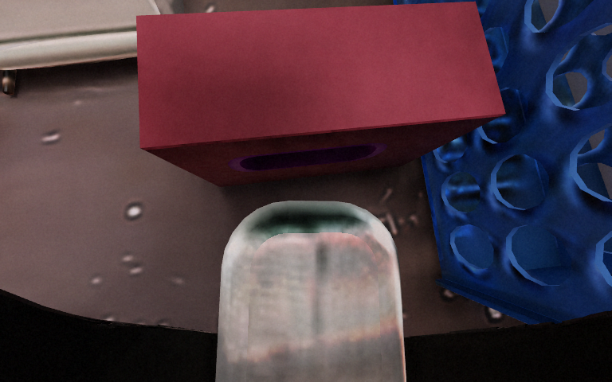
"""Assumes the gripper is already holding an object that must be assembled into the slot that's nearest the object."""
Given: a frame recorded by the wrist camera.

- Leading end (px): (311, 201)
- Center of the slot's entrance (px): (309, 158)
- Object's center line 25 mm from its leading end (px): (311, 271)
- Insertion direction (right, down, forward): [-0.13, -0.98, 0.13]
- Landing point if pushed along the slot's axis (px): (304, 147)
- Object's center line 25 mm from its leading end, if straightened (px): (320, 270)
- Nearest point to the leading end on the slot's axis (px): (315, 203)

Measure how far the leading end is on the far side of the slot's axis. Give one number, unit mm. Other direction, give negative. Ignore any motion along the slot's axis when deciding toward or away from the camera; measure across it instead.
-16.6

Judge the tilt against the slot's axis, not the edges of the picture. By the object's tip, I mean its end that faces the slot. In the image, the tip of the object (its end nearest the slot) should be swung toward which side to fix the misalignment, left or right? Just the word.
left

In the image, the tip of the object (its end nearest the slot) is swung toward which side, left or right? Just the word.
right
